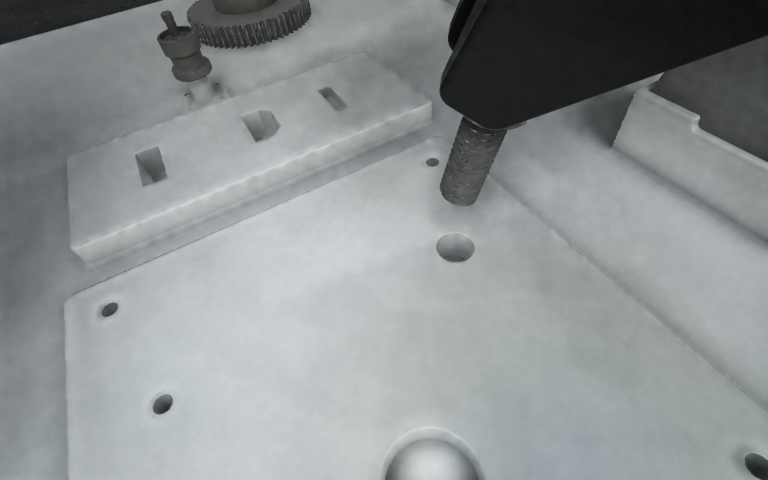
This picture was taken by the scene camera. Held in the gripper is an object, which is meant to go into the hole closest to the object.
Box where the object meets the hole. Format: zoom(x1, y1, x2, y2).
zoom(320, 110, 560, 350)
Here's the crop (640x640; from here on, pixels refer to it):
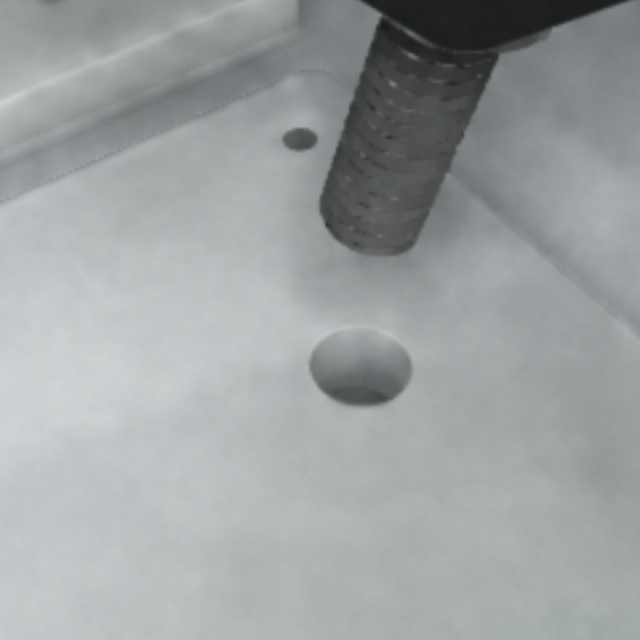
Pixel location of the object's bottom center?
(368, 218)
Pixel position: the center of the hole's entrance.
(360, 364)
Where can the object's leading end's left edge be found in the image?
(316, 207)
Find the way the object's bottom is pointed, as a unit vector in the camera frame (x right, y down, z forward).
[-0.12, 0.60, 0.79]
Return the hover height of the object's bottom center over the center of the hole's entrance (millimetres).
17 mm
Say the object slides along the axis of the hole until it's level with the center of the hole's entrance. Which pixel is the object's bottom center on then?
(357, 358)
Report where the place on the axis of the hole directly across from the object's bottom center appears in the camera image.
(371, 225)
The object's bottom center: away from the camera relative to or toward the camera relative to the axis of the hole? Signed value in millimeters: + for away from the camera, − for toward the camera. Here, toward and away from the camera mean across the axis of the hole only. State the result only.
1
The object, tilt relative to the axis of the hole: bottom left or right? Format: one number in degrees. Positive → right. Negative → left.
-12
